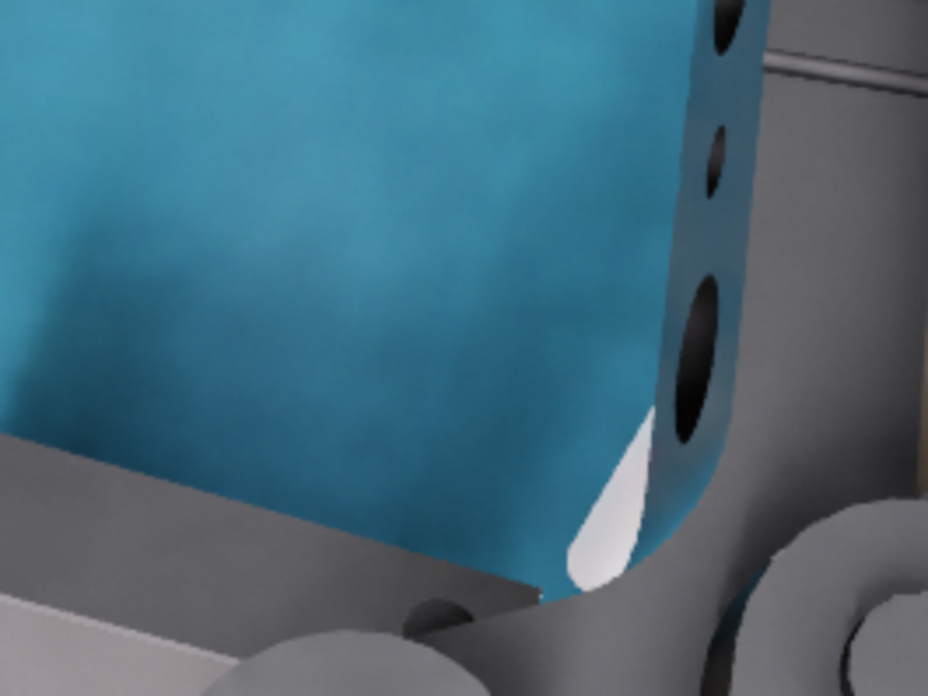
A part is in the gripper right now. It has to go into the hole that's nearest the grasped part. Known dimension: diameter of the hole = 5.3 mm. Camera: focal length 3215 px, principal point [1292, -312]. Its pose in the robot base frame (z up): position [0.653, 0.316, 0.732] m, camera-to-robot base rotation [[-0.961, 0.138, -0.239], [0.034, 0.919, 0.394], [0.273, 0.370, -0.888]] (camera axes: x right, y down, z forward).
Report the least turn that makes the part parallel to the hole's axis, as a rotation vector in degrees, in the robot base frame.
[10, -6, -4]
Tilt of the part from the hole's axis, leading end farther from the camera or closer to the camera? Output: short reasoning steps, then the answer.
If it were straight, the part would be seen about 38° from end-on
It's seen about 25° from end-on
Its tail end leans 38 - 25 = 13° closer to the camera, so its leading end points farther from the camera
Final answer: Farther
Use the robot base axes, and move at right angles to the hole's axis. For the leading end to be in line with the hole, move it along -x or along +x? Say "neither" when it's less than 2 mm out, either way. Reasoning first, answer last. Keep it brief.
Move right ≈ -7.0 mm, along [-0.79, 0.50, 0.35]
Move farther from the camera ≈ -0.1 mm, along [-0.47, -0.14, -0.87]
x: -7.0 × -0.79 + -0.1 × -0.47 = 5.6 mm
Final answer: +x
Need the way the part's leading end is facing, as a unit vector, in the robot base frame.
[0.28, 0.81, -0.52]
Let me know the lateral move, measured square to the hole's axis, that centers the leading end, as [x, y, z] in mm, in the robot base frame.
[5.6, -3.5, -2.4]
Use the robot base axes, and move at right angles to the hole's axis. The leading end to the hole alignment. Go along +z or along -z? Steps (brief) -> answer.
Move right ≈ -7.0 mm, along [-0.79, 0.50, 0.35]
Move farther from the camera ≈ -0.1 mm, along [-0.47, -0.14, -0.87]
z: -7.0 × 0.35 + -0.1 × -0.87 = -2.4 mm
Final answer: -z
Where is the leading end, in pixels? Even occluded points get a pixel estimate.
[597, 566]
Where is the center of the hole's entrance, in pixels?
[441, 633]
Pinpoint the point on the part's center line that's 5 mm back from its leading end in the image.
[615, 536]
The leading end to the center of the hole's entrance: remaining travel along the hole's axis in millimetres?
13.7 mm
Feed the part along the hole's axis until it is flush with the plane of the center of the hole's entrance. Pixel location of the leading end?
[533, 678]
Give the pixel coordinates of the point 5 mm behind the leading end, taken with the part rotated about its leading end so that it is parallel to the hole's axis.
[622, 523]
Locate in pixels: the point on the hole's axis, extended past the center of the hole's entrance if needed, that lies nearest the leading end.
[502, 518]
